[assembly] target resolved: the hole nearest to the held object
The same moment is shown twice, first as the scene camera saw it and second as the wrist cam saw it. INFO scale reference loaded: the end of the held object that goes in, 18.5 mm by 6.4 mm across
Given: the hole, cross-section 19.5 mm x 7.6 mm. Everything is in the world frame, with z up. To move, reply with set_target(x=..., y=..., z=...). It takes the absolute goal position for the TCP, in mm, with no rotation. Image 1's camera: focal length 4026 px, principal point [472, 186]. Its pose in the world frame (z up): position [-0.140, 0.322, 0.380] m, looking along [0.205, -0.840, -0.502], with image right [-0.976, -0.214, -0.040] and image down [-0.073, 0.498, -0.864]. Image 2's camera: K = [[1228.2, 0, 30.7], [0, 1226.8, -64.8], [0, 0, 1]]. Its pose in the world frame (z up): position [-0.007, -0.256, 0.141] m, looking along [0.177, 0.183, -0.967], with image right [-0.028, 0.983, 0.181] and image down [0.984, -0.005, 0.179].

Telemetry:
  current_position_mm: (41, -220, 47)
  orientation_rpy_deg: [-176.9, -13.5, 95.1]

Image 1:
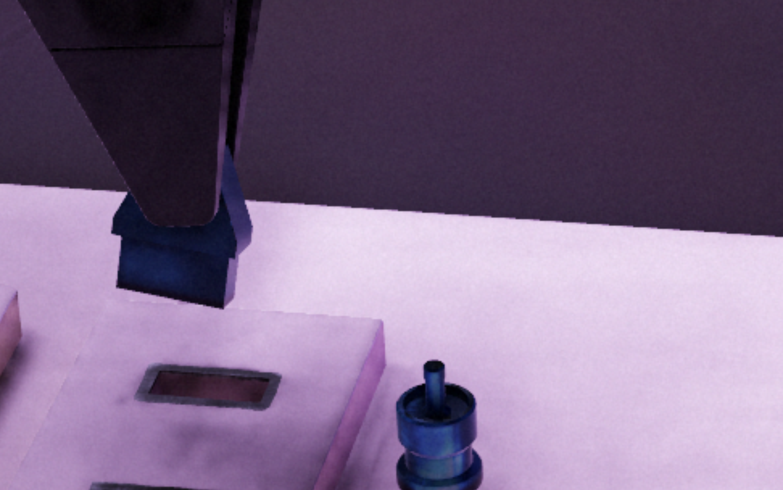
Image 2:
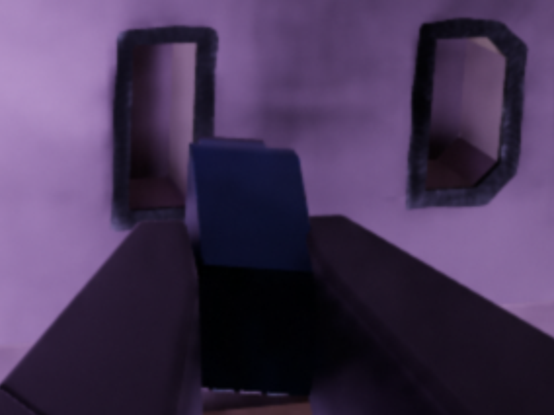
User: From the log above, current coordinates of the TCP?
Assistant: (41, -220, 47)
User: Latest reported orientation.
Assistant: [-176.9, -13.5, 95.1]
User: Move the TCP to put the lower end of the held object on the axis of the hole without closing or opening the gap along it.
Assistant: set_target(x=37, y=-221, z=47)
